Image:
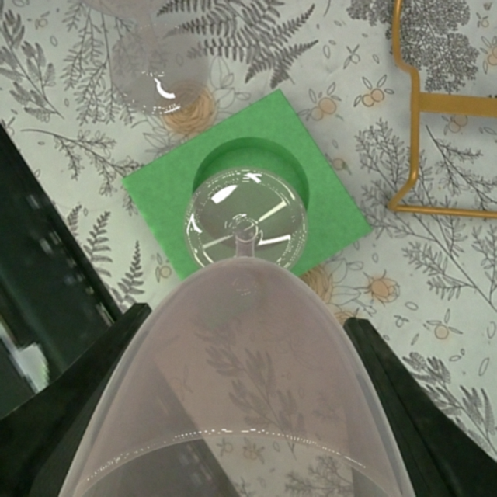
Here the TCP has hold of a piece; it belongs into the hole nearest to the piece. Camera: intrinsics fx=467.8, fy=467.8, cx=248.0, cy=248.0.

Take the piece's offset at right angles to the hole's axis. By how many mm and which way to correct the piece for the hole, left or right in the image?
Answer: 3.5 mm right
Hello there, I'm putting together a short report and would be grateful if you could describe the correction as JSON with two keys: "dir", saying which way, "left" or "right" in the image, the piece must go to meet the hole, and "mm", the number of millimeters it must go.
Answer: {"dir": "right", "mm": 3.5}
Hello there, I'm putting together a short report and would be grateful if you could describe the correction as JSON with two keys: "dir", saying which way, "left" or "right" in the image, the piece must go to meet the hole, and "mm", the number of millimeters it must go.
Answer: {"dir": "right", "mm": 3.5}
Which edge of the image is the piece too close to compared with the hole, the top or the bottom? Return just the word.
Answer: bottom
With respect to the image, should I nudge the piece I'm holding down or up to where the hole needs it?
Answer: up
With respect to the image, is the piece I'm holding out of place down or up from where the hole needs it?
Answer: down
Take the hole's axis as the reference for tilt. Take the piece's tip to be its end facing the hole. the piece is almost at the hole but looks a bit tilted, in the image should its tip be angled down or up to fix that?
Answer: its tip should be angled down.
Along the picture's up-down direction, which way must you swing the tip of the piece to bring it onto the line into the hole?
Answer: Downward
